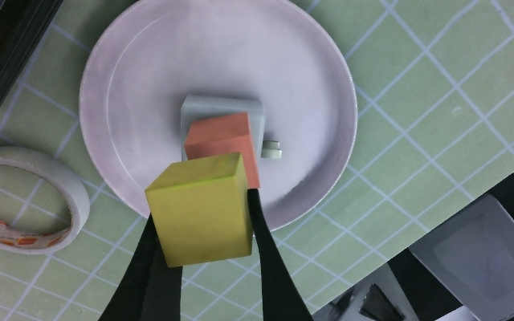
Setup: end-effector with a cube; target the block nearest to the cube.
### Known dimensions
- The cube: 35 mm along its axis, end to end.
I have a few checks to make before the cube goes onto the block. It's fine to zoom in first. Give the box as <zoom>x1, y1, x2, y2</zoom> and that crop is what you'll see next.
<zoom>130, 120, 330, 320</zoom>
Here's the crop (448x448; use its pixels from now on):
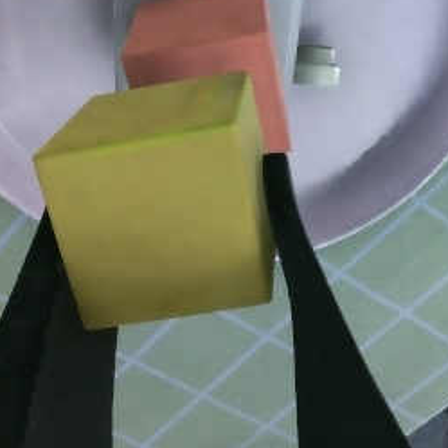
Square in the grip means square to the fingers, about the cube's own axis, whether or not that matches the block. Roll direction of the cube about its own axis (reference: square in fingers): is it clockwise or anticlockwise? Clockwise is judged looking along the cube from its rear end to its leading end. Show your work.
Across its leading end, its midline runs from [111, 169] to [264, 143]
Square in the fingers, that would run from [110, 165] to [265, 146]
So it's rolled about 3° anticlockwise
Answer: anticlockwise
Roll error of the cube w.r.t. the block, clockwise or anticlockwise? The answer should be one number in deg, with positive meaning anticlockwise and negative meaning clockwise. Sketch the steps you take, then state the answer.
Across its leading end, its midline runs from [111, 169] to [264, 143]
Matched to the block, that would run from [111, 168] to [264, 143]
So it's rolled about 0°
Answer: 0
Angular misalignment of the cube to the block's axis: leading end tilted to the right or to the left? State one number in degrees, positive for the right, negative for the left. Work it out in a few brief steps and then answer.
Leading end at [187, 156]
30 mm back along its center line: [161, 219]
If it were straight, that would be at [175, 251]
The difference has a component of 17.2 px to the left
At about 5.74 px/mm, that's 17.2 / 5.74 = 3.0 mm
Its rear end leans asin(3.0 / 30) = 6° that way, so its leading end points to the right
Answer: 6
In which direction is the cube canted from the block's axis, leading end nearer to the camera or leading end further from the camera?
further
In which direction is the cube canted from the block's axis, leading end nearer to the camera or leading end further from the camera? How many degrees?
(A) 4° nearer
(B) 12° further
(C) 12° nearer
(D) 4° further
B
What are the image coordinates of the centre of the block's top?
[209, 107]
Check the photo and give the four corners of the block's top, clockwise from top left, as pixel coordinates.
[117, 57], [267, 29], [293, 153], [157, 177]
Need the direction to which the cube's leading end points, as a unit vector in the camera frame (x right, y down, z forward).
[0.02, -0.28, 0.96]
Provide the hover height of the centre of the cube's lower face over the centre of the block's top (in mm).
21.6
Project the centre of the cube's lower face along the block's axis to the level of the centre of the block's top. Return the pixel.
[193, 106]
